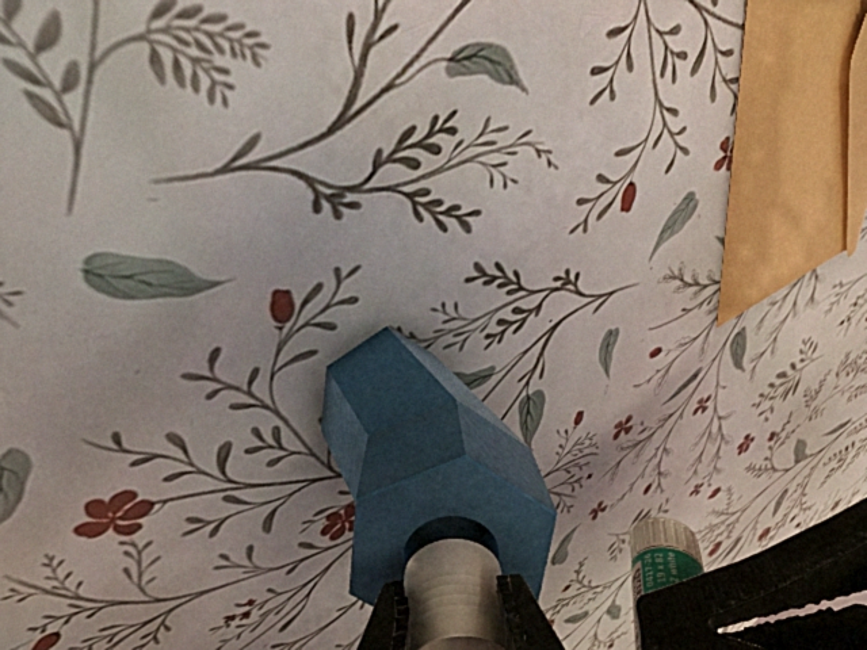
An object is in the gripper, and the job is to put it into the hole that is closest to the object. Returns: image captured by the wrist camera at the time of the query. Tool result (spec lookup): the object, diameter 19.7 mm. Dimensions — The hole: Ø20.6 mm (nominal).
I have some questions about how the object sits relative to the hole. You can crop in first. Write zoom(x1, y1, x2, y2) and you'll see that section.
zoom(340, 410, 580, 650)
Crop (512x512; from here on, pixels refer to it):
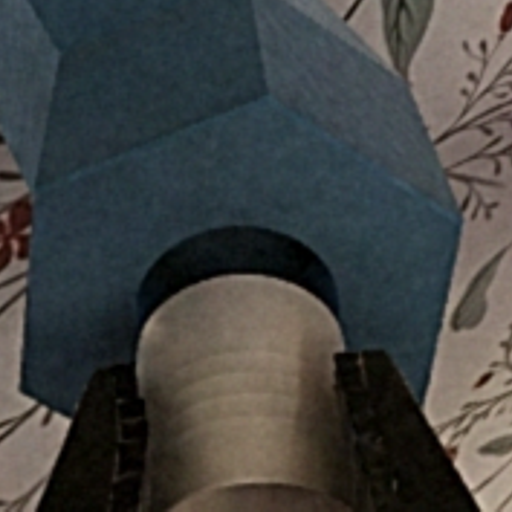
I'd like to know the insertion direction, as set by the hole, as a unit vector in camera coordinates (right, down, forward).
[-0.03, -0.29, 0.96]
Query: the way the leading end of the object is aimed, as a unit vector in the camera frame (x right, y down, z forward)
[-0.02, -0.35, 0.94]
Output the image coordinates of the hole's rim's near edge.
(229, 226)
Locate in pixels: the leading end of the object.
(240, 354)
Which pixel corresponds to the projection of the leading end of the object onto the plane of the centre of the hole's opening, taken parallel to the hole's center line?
(237, 315)
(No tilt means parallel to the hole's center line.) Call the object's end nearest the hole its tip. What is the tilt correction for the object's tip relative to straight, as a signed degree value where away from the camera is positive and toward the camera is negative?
+4°
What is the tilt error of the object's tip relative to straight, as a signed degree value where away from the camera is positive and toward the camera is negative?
-4°
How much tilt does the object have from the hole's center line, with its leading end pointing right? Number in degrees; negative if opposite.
1
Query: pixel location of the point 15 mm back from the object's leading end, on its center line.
(251, 505)
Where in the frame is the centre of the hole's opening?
(237, 312)
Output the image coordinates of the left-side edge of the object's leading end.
(137, 362)
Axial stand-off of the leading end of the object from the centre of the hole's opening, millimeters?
4.9 mm
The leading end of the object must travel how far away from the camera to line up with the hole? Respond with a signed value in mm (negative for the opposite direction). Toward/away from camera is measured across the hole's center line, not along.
-0.4
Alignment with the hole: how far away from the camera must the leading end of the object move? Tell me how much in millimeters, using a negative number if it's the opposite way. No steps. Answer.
-0.4
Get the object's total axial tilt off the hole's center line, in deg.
4°
